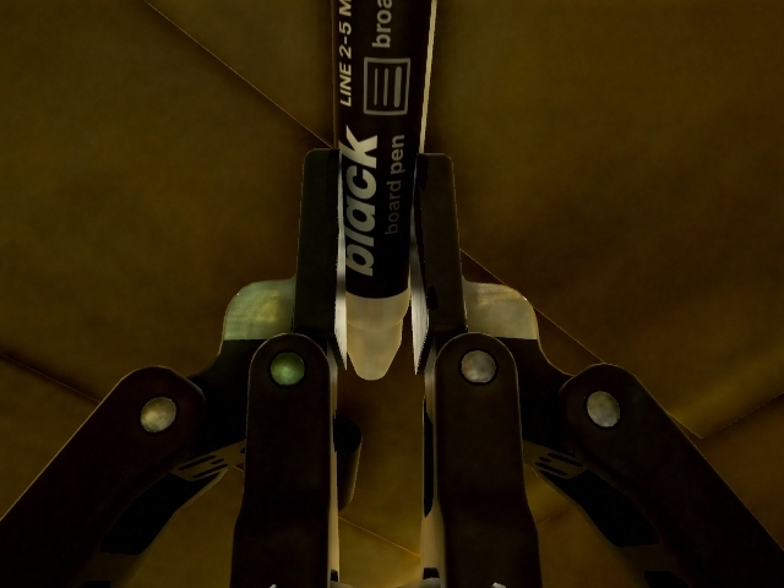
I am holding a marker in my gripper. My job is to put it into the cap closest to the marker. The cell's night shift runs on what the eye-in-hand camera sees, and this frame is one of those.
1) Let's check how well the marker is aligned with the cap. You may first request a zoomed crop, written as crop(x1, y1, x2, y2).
crop(240, 240, 550, 550)
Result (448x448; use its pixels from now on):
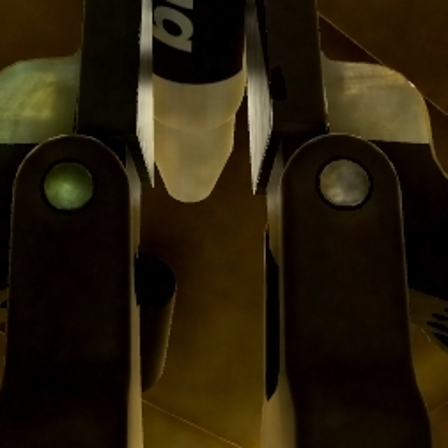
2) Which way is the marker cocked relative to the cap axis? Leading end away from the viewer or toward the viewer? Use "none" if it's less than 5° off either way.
none
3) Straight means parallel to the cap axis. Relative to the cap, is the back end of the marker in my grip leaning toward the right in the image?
No
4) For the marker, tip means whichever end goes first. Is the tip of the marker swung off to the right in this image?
Yes.
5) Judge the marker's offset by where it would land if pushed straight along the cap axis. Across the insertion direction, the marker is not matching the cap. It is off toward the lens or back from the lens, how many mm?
Back from the lens, 0.9 mm.
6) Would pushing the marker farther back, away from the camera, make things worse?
Yes
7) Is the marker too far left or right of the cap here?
right
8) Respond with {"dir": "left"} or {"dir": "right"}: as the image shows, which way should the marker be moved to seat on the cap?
{"dir": "left"}
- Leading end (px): x=189, y=186
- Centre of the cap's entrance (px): x=137, y=280
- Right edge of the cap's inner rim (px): x=174, y=289
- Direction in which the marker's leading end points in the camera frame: [-0.05, 0.82, 0.57]
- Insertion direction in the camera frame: [-0.22, 0.82, 0.53]
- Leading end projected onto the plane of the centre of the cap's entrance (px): x=163, y=283
